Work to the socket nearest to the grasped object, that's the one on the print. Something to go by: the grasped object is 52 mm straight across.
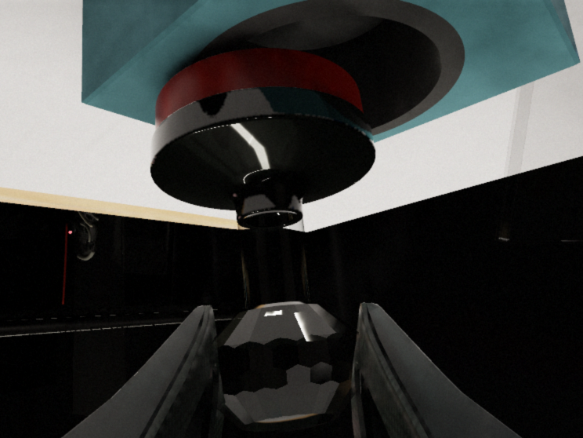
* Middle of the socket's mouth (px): (323, 93)
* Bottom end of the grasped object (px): (260, 114)
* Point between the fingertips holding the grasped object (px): (283, 329)
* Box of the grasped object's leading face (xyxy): [155, 47, 360, 158]
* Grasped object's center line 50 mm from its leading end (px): (279, 320)
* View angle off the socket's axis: 61 deg
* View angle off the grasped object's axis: 59 deg
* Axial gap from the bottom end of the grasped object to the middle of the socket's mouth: 4.7 mm
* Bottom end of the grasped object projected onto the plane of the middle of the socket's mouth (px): (258, 97)

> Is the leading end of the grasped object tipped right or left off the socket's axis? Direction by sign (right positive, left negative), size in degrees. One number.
-1

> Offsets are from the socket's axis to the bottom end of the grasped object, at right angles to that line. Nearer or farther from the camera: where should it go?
farther

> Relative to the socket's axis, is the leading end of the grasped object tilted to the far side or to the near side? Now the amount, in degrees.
Far side, 4 deg

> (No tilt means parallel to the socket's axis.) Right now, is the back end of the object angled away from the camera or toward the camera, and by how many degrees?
Toward the camera, 4 degrees
